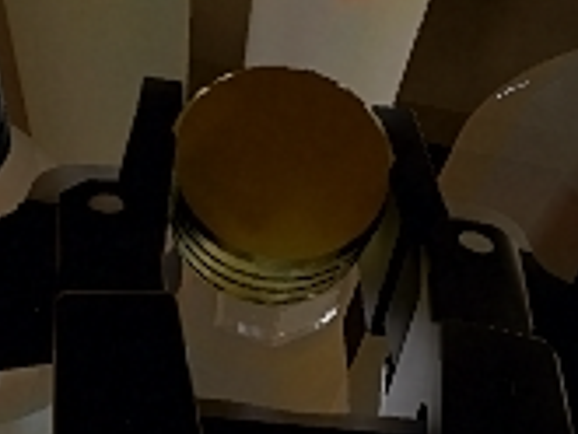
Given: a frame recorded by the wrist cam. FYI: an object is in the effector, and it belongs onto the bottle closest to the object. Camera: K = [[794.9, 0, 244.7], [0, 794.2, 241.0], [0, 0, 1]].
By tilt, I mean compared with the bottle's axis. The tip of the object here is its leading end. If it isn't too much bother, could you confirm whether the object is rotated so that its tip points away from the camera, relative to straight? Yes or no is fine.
Yes
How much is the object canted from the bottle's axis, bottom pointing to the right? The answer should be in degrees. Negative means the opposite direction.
-2
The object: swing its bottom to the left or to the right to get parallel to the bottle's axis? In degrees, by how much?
2 deg right
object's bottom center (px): [269, 208]
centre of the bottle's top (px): [276, 234]
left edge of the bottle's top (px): [185, 216]
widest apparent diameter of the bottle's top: 186 px
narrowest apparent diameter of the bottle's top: 150 px
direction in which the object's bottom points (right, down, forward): [-0.09, 0.38, 0.92]
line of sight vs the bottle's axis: 35 deg
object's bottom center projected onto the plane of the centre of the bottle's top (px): [264, 230]
